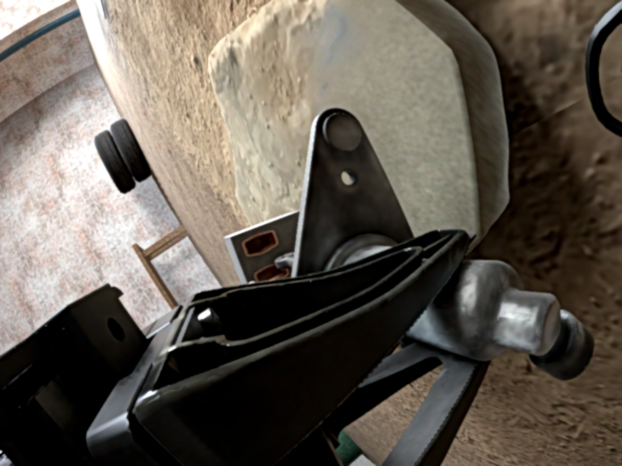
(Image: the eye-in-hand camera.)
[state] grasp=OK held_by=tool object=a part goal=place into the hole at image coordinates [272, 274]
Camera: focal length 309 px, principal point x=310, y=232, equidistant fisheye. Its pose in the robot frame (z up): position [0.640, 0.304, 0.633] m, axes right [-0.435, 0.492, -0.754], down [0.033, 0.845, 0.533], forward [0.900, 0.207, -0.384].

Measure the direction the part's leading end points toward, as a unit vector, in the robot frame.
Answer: [1.00, 0.03, -0.05]

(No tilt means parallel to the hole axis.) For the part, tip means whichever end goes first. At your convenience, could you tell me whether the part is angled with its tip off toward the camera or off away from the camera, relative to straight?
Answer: Away

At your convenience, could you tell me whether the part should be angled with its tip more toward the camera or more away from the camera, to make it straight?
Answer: Toward

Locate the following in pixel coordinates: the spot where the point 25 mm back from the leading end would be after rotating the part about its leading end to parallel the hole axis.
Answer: x=297, y=260

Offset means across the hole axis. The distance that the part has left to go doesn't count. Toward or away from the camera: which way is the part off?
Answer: Away from the camera

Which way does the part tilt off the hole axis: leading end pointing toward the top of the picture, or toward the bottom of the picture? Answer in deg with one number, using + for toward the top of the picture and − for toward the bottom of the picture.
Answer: 0.9

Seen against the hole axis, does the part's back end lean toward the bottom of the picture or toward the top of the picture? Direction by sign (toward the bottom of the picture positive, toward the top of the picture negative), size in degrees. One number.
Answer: 0.9

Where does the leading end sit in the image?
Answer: x=284, y=259

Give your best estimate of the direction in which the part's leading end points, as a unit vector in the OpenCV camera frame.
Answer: [-0.38, 0.03, 0.92]

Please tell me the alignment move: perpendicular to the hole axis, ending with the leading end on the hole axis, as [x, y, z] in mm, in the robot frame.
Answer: [0.0, 7.2, 11.3]

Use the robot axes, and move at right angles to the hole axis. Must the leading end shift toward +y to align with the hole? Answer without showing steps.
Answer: Yes

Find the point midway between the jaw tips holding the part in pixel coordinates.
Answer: x=471, y=280

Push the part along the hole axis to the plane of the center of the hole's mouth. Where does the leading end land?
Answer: x=278, y=258

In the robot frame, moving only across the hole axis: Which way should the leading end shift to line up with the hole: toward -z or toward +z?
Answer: +z

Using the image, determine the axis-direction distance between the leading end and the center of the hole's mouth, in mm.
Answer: 11

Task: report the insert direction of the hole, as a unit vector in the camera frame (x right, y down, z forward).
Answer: [-0.44, 0.03, 0.90]

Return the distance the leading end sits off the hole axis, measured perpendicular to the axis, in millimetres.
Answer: 13
